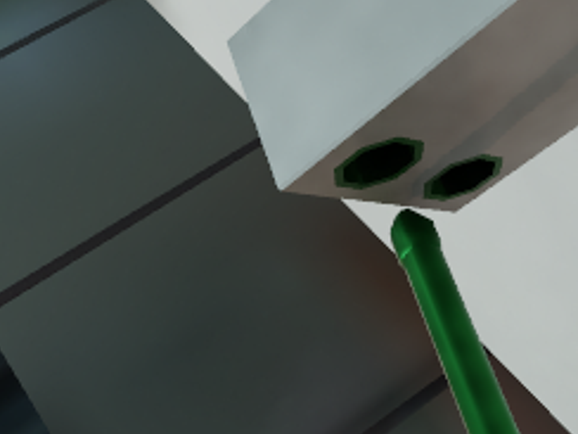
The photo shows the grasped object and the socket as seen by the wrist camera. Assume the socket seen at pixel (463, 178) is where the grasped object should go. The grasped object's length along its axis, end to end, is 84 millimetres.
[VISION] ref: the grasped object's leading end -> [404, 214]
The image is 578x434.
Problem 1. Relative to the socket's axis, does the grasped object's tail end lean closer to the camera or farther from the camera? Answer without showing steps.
Closer

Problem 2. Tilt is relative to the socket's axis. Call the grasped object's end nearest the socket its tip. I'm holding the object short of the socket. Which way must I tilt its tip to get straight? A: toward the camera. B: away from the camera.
A

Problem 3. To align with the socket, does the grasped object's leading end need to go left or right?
Right

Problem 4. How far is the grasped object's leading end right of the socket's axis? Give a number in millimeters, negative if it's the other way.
-9.4
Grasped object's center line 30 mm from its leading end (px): [473, 383]
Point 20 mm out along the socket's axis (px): [517, 306]
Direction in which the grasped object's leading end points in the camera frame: [-0.32, -0.66, 0.68]
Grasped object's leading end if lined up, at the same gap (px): [467, 189]
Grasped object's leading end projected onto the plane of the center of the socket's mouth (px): [400, 203]
